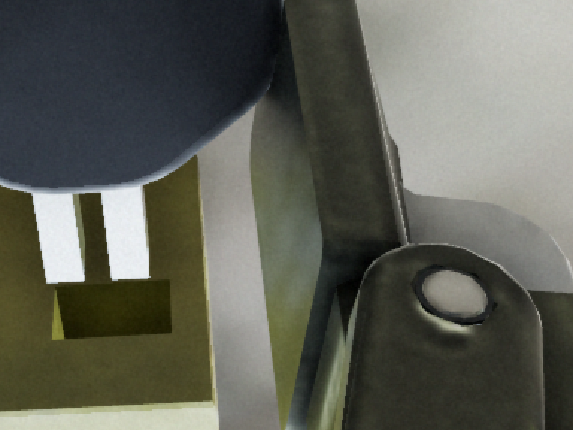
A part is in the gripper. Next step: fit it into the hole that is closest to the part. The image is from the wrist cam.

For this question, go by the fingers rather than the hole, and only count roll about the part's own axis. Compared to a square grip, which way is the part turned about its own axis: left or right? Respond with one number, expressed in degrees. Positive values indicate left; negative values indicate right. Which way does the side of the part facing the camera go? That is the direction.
+1
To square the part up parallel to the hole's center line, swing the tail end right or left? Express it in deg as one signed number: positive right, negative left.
-1
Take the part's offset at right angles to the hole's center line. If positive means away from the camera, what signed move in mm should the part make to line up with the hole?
+4.8 mm
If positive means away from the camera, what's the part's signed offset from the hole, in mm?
-4.8 mm
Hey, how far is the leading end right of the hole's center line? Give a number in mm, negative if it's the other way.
-0.7
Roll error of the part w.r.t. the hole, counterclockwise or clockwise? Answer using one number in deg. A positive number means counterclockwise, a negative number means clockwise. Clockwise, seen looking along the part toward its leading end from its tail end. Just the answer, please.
0
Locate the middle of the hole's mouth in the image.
x=111, y=309
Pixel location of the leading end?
x=98, y=260
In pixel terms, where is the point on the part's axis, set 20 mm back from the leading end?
x=79, y=115
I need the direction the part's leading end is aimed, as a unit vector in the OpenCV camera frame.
[0.13, 0.80, 0.59]
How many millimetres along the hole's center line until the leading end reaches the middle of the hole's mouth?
12.3 mm
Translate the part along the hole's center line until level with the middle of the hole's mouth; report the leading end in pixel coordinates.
x=110, y=339
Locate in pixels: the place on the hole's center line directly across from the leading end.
x=99, y=230
